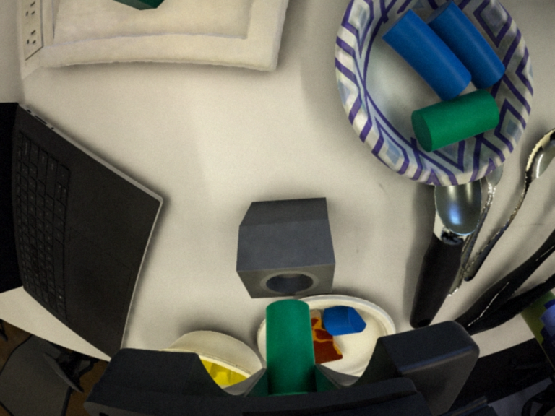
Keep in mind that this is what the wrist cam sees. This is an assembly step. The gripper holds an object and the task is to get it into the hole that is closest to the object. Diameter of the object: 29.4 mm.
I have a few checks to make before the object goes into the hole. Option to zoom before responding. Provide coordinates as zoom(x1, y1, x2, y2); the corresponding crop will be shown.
zoom(190, 196, 410, 416)
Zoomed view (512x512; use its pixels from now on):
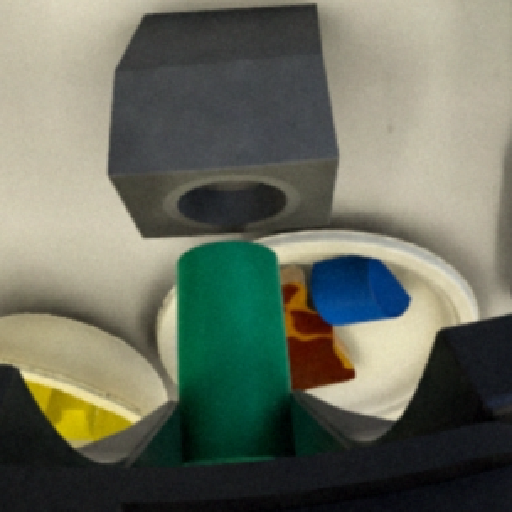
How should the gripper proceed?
Tilt the object's back end 7° away from the viewer, pivoting on its leading end. Shift the object 2.2 mm to the right and 10.8 mm toward the viewer. Then guide it straight in.
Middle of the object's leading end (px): [227, 263]
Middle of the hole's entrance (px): [232, 204]
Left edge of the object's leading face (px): [176, 265]
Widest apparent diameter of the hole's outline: 111 px
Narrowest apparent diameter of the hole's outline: 44 px
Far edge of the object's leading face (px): [228, 283]
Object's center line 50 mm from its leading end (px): [236, 431]
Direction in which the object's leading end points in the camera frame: [-0.03, -0.69, 0.73]
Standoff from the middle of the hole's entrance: 13.9 mm
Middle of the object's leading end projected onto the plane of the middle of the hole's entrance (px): [225, 219]
